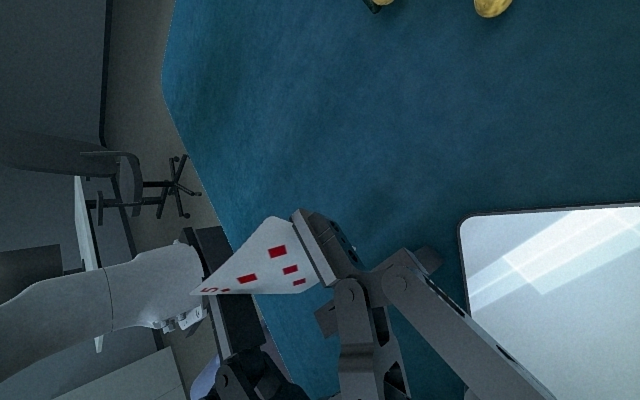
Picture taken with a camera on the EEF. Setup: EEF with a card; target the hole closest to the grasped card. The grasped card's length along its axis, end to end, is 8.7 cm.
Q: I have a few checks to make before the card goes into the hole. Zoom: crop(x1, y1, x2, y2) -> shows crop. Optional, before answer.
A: crop(170, 110, 460, 400)
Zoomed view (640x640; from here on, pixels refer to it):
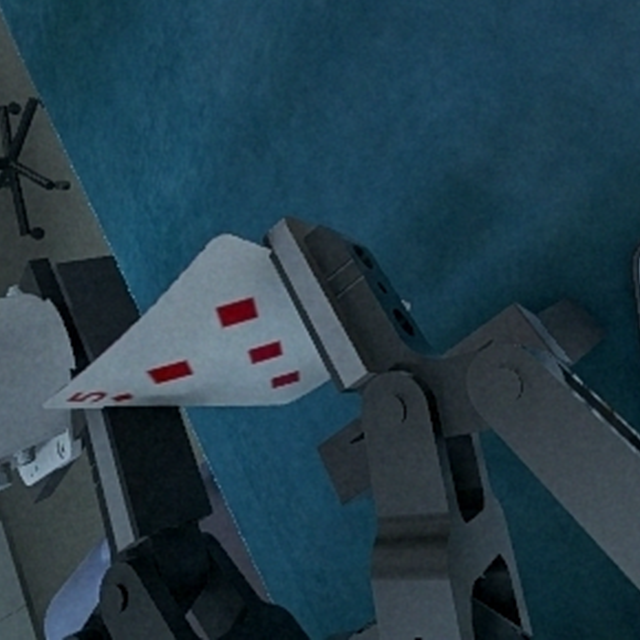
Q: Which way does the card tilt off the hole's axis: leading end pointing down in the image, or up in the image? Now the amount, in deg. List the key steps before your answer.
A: Leading end at [348, 360]
50 mm back along its center line: [247, 345]
If it were straight, that would be at [248, 344]
The difference has a component of 1.5 px down in the image
At about 4.26 px/mm, that's 1.5 / 4.26 = 0.4 mm
Its back end leans asin(0.4 / 50) = 0° that way
=> 0 degrees
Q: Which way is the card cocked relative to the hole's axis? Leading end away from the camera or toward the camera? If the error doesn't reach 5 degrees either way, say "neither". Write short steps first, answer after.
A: If it were straight, the card would be seen about 30° from end-on
It's seen about 30° from end-on
Its back end leans 30 - 30 = 0°
=> neither
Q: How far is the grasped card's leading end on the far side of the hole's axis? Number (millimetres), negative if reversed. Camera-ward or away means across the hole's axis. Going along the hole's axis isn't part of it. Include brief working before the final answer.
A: Leading end at [348, 360], hole at [422, 397]
Gap along the axis ≈ 6.9 mm
Pushed straight in, it lands at [359, 361]
Its miss has a component of 65.3 px away from the camera
Scale that way ≈ 2.9 px/mm
Offset = 65.3 / 2.9 = 22.5 mm
=> 22.5
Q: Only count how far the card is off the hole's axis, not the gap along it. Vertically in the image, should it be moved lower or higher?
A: Lower
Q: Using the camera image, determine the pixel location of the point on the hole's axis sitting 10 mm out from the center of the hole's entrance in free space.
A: [408, 397]
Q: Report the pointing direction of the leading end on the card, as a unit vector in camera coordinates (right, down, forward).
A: [0.52, 0.31, 0.80]
